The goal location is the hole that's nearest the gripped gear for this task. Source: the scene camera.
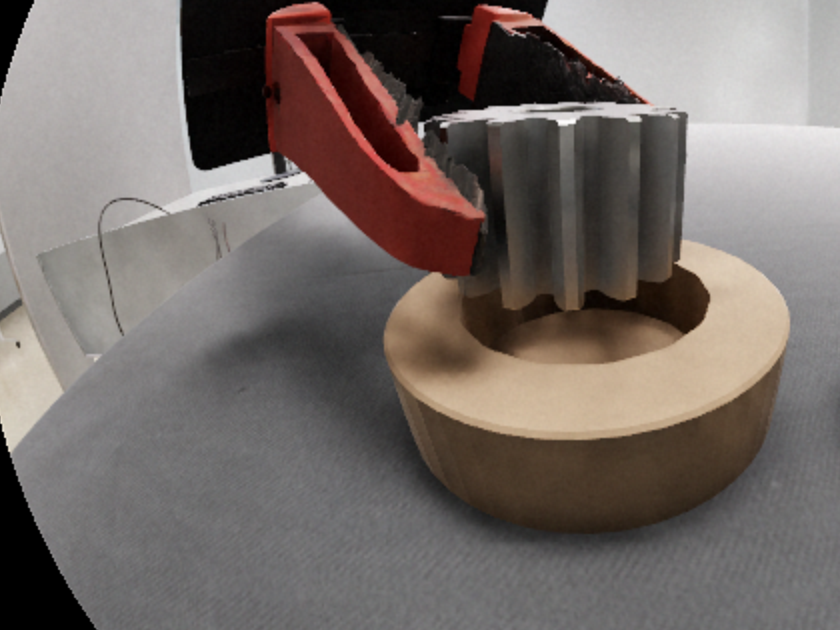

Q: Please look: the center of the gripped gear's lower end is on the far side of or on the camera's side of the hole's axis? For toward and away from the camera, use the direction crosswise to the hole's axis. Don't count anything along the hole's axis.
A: far side
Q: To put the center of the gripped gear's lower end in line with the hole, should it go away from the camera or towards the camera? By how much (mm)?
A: towards, 2.5 mm
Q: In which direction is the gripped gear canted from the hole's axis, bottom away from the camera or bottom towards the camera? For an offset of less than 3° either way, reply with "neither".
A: neither
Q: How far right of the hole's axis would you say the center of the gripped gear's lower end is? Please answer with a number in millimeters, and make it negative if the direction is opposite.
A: -3.8
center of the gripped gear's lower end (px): (560, 253)
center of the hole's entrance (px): (584, 293)
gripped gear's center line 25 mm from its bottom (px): (555, 110)
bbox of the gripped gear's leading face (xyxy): [442, 216, 678, 312]
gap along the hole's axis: 6.9 mm
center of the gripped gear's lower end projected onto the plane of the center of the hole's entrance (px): (562, 288)
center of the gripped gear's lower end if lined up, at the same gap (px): (582, 257)
